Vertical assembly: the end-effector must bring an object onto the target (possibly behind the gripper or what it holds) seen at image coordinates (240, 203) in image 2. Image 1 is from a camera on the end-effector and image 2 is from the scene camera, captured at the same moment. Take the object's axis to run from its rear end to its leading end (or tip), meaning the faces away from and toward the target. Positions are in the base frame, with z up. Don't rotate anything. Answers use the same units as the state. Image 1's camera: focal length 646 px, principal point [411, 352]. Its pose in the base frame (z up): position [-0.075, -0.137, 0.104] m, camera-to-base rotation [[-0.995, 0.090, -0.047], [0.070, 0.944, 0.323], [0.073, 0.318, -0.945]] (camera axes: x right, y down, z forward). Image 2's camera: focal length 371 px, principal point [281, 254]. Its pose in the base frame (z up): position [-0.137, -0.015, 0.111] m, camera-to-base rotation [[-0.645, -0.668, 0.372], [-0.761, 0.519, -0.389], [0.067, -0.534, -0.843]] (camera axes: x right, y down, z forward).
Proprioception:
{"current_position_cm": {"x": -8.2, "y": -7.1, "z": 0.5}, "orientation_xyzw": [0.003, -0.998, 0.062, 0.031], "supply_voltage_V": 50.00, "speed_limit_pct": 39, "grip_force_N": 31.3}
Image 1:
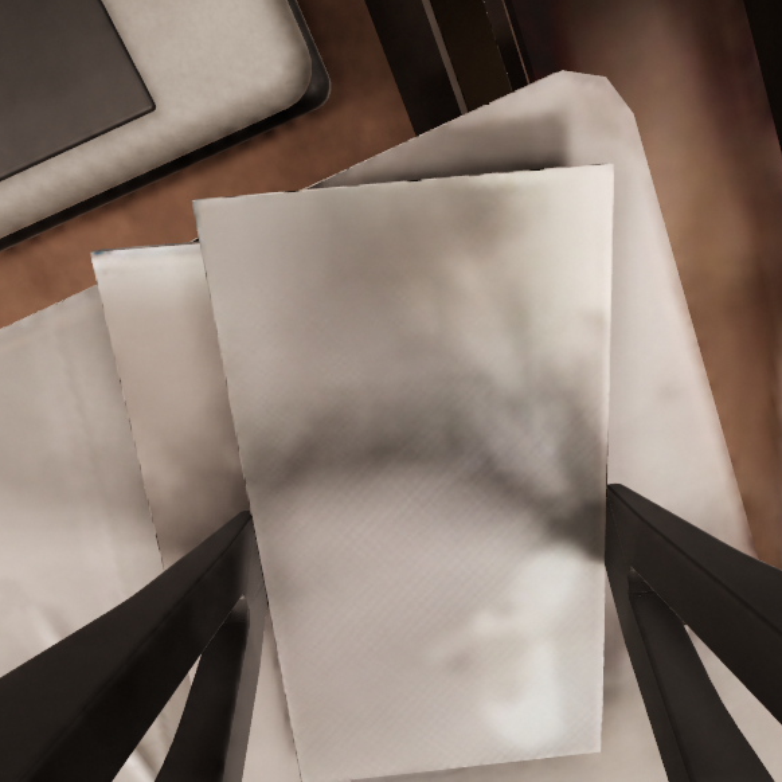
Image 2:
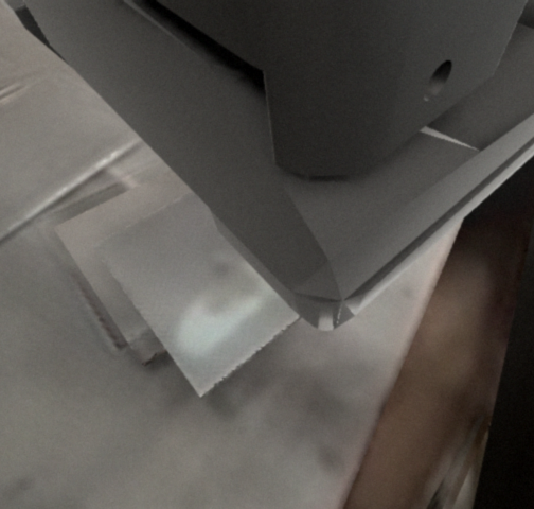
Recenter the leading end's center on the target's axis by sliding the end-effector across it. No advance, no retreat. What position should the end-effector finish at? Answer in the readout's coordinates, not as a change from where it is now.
{"x": -6.3, "y": -6.4, "z": 0.5}
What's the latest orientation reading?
[0.003, -0.998, 0.062, 0.031]
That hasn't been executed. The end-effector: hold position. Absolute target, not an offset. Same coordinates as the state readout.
{"x": -8.2, "y": -7.1, "z": 0.5}
